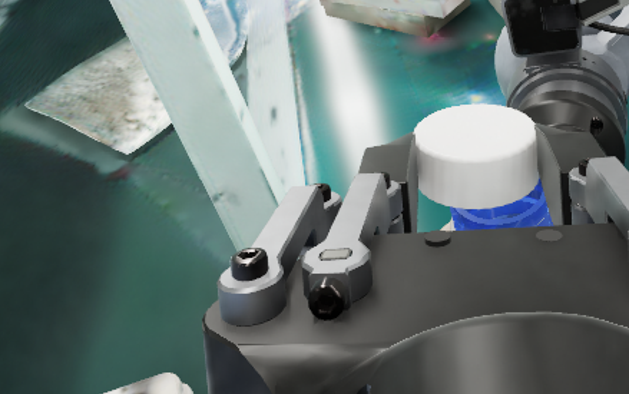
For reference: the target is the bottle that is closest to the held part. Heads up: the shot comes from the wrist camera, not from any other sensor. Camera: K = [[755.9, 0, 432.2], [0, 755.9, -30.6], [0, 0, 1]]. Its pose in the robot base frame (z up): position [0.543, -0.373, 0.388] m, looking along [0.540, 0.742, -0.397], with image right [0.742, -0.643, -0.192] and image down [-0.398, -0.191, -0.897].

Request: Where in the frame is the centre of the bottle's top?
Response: (499, 188)

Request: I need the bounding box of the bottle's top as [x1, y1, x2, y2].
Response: [450, 155, 550, 224]

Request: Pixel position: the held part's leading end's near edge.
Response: (484, 209)

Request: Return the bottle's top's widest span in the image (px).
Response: 101 px

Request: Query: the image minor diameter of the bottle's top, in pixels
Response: 68 px

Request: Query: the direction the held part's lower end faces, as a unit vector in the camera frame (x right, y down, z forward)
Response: [0.07, 0.97, 0.24]

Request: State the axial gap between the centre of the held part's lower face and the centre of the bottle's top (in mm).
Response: 6.2 mm

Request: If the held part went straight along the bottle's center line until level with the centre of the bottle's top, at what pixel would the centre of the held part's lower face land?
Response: (480, 191)

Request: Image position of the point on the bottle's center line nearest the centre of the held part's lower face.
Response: (496, 172)

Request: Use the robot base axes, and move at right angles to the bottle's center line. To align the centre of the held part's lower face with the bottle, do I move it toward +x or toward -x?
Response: +x

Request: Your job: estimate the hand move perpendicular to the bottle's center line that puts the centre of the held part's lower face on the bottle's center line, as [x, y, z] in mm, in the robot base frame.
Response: [4.5, -3.7, 0.0]

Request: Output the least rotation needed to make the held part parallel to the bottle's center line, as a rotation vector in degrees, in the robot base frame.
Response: [3, -12, 0]

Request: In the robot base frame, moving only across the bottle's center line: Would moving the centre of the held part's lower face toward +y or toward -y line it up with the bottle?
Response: -y

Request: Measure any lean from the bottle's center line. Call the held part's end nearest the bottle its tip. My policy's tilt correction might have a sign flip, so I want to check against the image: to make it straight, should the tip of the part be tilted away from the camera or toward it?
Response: The tip should be tilted away from the camera.

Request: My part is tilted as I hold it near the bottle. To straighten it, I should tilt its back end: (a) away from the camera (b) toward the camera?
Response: b

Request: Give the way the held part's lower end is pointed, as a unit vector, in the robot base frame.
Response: [-0.20, -0.05, -0.98]

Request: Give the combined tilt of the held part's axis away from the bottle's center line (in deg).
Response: 12 degrees
